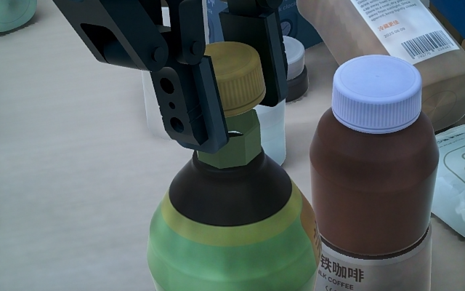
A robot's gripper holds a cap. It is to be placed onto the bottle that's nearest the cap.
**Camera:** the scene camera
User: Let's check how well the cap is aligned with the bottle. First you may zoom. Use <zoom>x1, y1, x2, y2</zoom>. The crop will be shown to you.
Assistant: <zoom>190, 40, 340, 190</zoom>
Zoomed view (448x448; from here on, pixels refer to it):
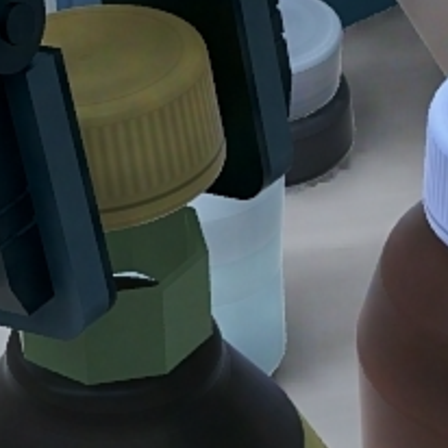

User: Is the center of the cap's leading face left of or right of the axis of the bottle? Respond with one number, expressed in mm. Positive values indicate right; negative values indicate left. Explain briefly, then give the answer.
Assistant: Lower end at (102, 171), bottle at (108, 242)
Gap along the axis ≈ 10.7 mm
Pushed straight on, it lands at (106, 241)
Its miss has a component of 2.1 px left
Scale that way ≈ 7.8 px/mm
Offset = 2.1 / 7.8 = 0.3 mm
Answer: -0.3

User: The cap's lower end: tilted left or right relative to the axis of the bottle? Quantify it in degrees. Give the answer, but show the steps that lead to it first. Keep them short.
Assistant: Lower end at (102, 171)
10 mm back along its center line: (91, 102)
If it were straight, that would be at (97, 105)
The difference has a component of 6.3 px left
At about 8.02 px/mm, that's 6.3 / 8.02 = 0.8 mm
Its back end leans asin(0.8 / 10) = 5° that way, so its lower end points right
Answer: right, 5 deg

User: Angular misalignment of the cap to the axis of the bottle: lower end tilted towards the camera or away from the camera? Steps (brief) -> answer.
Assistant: Lower end at (102, 171)
10 mm back along its center line: (91, 102)
If it were straight, that would be at (97, 105)
The difference has a component of 3.1 px away from the camera
At about 4.33 px/mm, that's 3.1 / 4.33 = 0.7 mm
Its back end leans asin(0.7 / 10) = 4° that way, so its lower end points towards the camera
Answer: towards

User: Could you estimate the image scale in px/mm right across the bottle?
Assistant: 7.8
